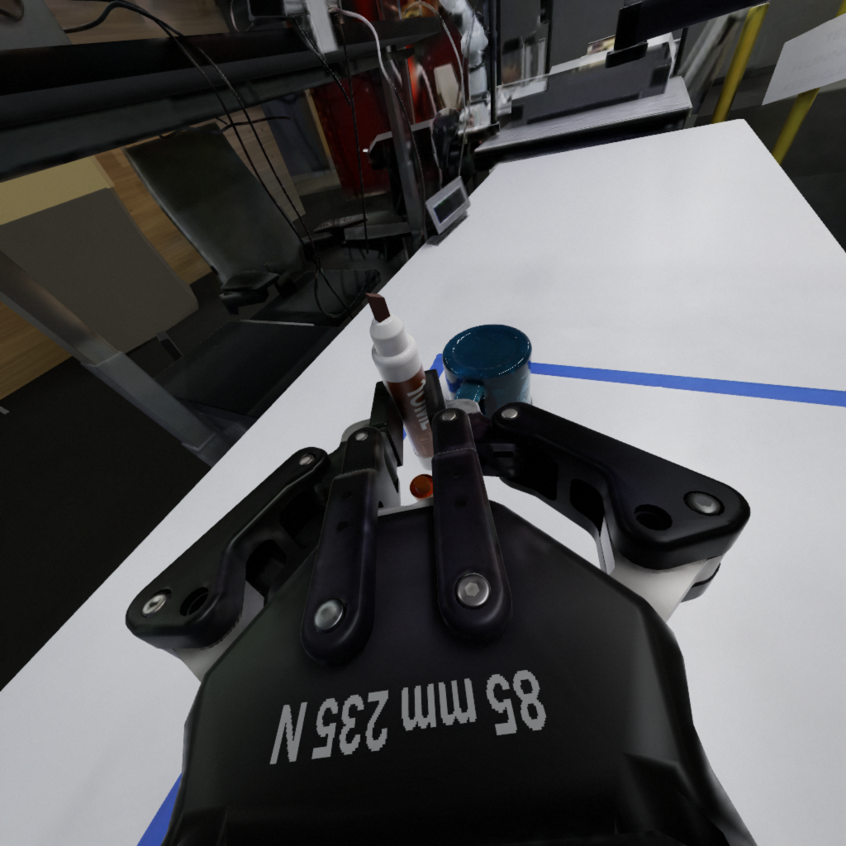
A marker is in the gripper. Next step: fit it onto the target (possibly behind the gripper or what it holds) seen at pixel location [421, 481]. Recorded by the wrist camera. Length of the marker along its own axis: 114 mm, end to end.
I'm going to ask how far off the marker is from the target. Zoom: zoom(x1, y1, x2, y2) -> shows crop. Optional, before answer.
zoom(390, 410, 490, 510)
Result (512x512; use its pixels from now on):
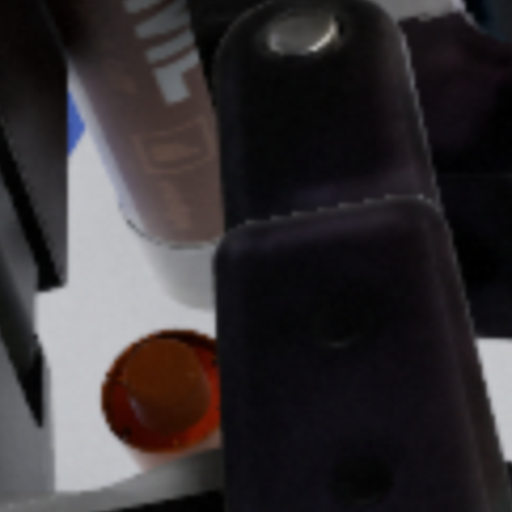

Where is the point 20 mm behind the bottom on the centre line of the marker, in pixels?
[189, 161]

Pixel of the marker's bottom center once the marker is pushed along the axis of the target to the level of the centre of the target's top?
[255, 348]

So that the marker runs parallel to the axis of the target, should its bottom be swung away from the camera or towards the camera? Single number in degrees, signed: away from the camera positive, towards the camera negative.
-8.6

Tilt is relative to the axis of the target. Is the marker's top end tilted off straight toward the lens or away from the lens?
Toward the lens, 8.6 degrees.

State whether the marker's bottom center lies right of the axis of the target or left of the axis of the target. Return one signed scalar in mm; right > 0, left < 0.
12.6

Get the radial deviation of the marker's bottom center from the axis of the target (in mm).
12.9 mm
